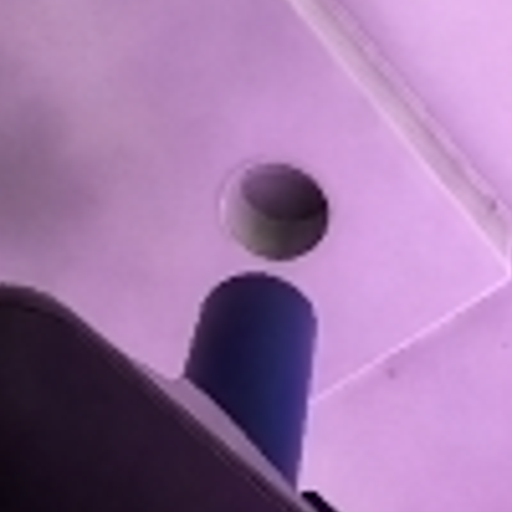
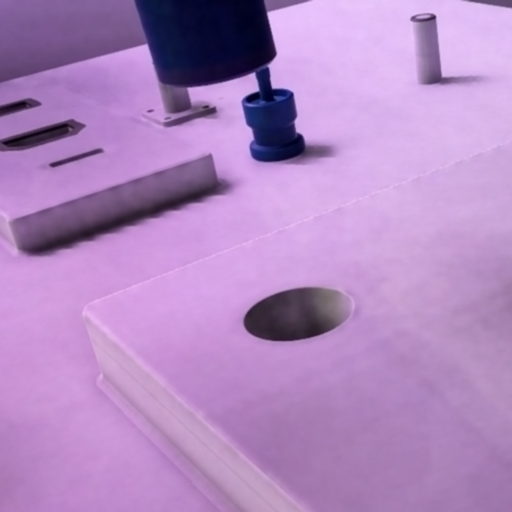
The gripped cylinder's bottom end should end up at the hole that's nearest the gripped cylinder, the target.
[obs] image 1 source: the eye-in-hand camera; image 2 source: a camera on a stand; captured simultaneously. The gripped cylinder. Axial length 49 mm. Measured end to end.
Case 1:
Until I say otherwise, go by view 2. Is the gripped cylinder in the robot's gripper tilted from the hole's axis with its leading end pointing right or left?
Right
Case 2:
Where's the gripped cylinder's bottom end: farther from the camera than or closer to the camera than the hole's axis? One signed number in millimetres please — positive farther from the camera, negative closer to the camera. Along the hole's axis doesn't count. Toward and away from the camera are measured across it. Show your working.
View 2: leading end at (218, 69), hole at (298, 312)
View 1: leading end at (258, 323), hole at (274, 212)
Let g be the gap along the axis, d the offset away from view 2's camera, and s the offset to the right in view 2
s ≈ -4.1 mm
In view 2 it looks 33.2 mm out along the axis: 0.89 g + 0.46 d + 0.01 s = 33.2
In view 1 it looks 2.7 mm across the axis (right is positive): 0.52 d - 0.85 s = 2.7
Solving: g = 38.1 mm, d = -1.5 mm
=> -1.5
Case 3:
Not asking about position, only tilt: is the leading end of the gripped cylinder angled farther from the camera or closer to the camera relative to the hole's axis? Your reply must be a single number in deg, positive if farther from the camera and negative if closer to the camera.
-1
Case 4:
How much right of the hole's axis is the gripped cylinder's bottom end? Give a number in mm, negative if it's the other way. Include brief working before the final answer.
Leading end at (218, 69), hole at (298, 312)
Gap along the axis ≈ 38.2 mm
Pushed straight in, it lands at (273, 321)
Its miss has a component of 26.8 px left
Scale that way ≈ 6.6 px/mm
Offset = 26.8 / 6.6 = 4.1 mm
=> -4.1
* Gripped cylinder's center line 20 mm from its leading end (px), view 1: (240, 409)
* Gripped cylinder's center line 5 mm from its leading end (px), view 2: (208, 30)
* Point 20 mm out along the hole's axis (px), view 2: (274, 189)
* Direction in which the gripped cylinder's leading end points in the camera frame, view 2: [0.17, 0.84, 0.52]
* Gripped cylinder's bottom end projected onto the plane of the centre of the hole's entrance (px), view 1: (297, 200)
